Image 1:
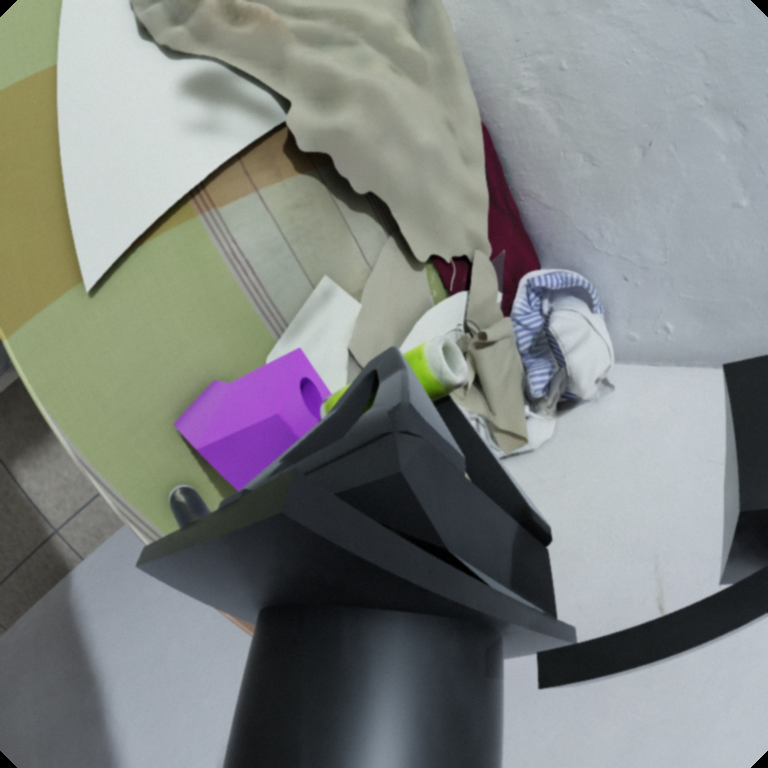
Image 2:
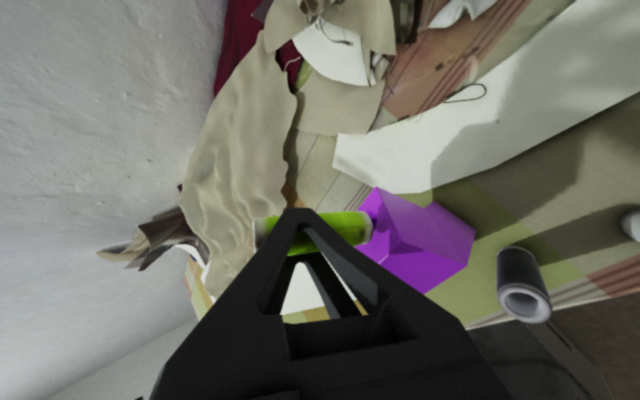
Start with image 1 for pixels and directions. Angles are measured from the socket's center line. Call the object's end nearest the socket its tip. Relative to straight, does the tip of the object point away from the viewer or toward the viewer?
away
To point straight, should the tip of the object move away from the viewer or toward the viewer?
toward
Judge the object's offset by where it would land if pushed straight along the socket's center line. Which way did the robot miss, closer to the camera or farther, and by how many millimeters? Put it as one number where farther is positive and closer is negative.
-8 mm
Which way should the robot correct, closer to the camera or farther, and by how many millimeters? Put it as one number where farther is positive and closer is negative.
+8 mm
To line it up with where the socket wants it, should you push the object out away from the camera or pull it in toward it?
Push out
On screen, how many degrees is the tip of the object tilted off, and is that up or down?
3.8°, down
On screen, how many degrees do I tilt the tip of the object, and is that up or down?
3.8°, up
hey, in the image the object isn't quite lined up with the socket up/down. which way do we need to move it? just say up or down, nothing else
up
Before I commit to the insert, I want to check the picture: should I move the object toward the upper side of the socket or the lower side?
Move it toward the upper side in the picture.
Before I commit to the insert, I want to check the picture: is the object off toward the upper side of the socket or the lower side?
It's off toward the lower side in the picture.
